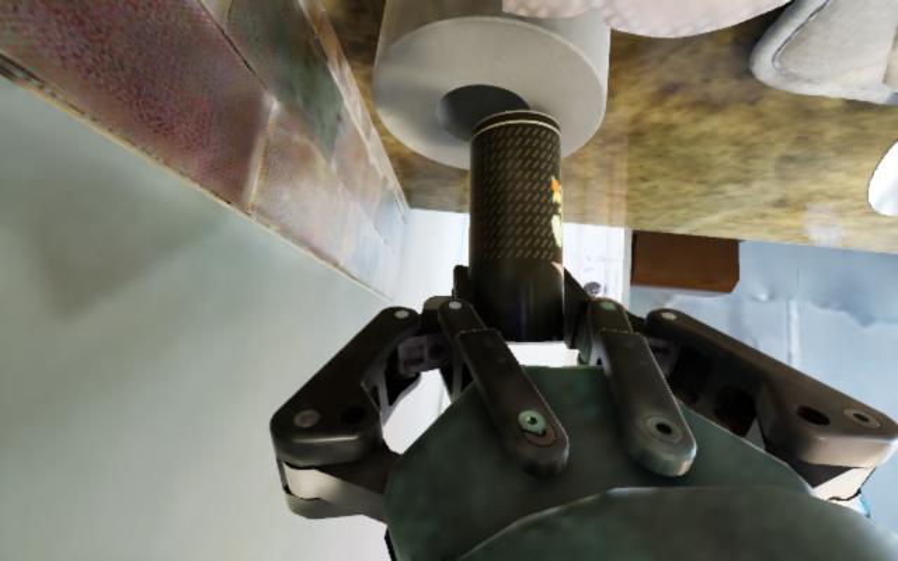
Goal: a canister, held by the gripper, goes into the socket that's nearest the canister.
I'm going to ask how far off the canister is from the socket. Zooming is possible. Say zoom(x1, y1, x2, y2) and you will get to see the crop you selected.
zoom(340, 0, 780, 440)
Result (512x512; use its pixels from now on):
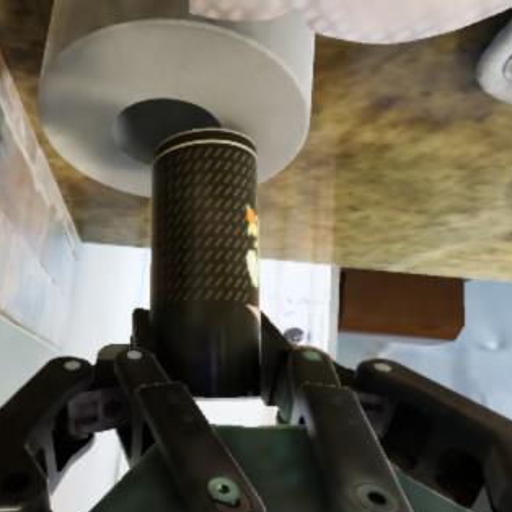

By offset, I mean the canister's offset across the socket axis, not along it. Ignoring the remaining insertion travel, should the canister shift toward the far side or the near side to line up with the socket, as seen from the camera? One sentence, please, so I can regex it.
It should shift toward the near side.

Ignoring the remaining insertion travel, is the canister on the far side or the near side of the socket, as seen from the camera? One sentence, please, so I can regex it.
It is on the far side.
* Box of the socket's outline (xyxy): [112, 98, 224, 168]
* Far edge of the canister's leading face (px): (197, 180)
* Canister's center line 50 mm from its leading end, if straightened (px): (189, 281)
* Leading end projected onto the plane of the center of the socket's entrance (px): (203, 149)

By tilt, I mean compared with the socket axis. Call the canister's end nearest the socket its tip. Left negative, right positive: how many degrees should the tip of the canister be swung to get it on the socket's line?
6.7°

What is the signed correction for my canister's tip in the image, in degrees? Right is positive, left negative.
6.7°
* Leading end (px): (203, 156)
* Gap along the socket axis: 2.9 mm
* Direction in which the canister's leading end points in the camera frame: [0.01, -0.99, 0.11]
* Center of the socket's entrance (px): (167, 137)

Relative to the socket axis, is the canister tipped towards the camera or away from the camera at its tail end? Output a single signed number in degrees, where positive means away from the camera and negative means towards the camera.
+4.3

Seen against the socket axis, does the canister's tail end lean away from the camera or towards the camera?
Away
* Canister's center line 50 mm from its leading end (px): (204, 284)
